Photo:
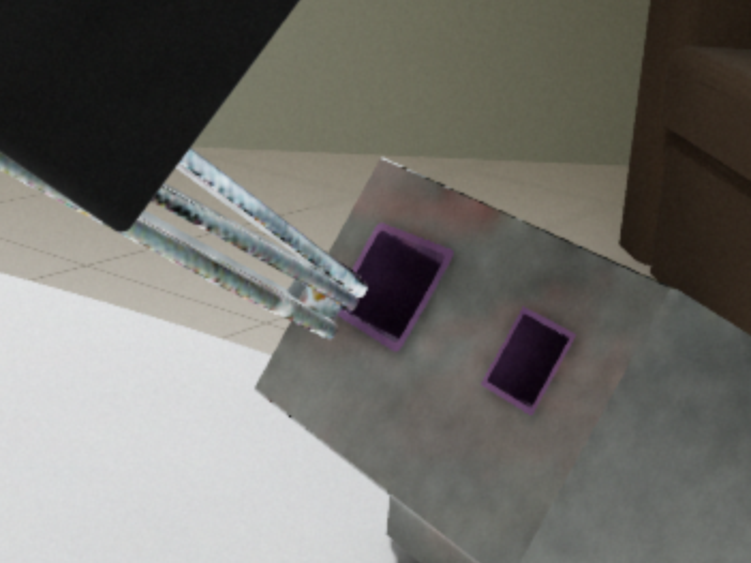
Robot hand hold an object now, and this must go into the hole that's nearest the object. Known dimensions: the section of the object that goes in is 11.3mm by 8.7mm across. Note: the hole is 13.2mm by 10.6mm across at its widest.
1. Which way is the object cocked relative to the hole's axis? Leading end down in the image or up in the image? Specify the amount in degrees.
4° down

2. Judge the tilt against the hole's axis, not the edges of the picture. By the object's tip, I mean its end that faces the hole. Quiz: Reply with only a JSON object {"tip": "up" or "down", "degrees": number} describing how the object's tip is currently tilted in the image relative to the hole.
{"tip": "down", "degrees": 4}

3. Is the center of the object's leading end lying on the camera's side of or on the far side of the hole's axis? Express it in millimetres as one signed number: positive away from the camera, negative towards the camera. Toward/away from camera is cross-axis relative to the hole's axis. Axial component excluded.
2

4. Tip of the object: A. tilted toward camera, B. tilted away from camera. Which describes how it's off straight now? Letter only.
B

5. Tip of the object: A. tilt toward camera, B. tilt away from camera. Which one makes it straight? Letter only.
A

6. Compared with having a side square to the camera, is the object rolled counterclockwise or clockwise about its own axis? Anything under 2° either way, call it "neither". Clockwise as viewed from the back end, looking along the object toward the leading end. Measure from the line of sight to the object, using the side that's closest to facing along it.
clockwise

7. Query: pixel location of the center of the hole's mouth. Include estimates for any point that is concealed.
(390, 282)

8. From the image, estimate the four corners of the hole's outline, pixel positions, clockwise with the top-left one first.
(383, 223), (446, 256), (397, 344), (337, 306)

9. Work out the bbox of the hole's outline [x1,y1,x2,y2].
[337, 223, 446, 344]

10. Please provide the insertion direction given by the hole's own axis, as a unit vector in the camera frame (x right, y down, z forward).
[0.71, 0.39, 0.59]

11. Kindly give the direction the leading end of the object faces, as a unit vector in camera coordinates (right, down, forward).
[0.63, 0.43, 0.65]

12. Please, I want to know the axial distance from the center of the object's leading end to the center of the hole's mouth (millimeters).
2

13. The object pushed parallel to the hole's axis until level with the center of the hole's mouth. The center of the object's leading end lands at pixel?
(361, 315)

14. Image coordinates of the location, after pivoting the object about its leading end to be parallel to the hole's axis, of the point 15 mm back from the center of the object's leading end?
(238, 251)

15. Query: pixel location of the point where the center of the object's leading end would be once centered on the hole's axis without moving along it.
(374, 273)
